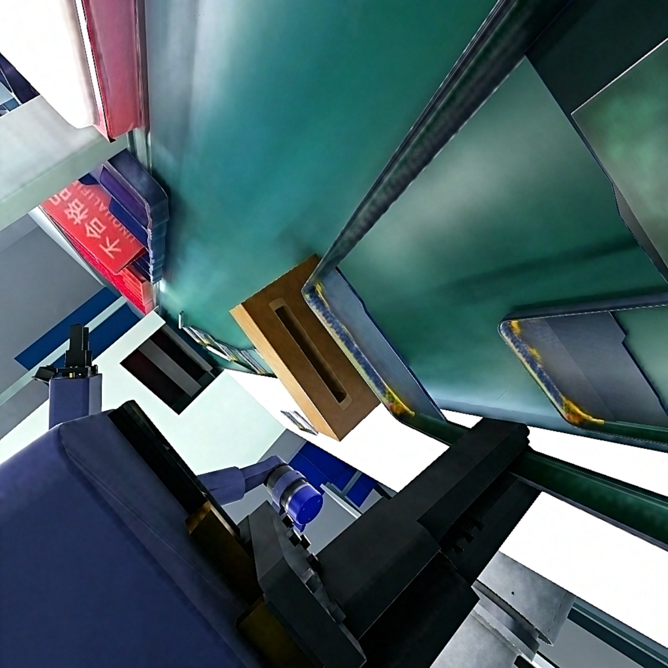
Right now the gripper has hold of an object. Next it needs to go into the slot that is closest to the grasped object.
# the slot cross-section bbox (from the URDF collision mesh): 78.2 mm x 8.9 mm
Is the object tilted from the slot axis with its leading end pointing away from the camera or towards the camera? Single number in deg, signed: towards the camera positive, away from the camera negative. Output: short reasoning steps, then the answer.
If it were straight, the object would be seen about 28° from end-on
It's seen about 14° from end-on
Its tail end leans 28 - 14 = 14° towards the camera, so its leading end points away from the camera
Answer: -14
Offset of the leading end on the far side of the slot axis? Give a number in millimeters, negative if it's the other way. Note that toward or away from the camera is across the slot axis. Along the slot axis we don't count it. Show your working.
Leading end at (353,353), slot at (312,354)
Gap along the axis ≈ 78.9 mm
Pushed straight in, it lands at (299,353)
Its miss has a component of 13.5 px towards the camera
Scale that way ≈ 1.4 px/mm
Offset = 13.5 / 1.4 = 9.6 mm
Answer: -9.6
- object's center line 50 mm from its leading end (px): (388,352)
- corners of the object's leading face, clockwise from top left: (304,300), (317,291), (401,403), (389,414)
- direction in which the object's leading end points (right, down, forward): [-0.19, 0.05, 0.98]
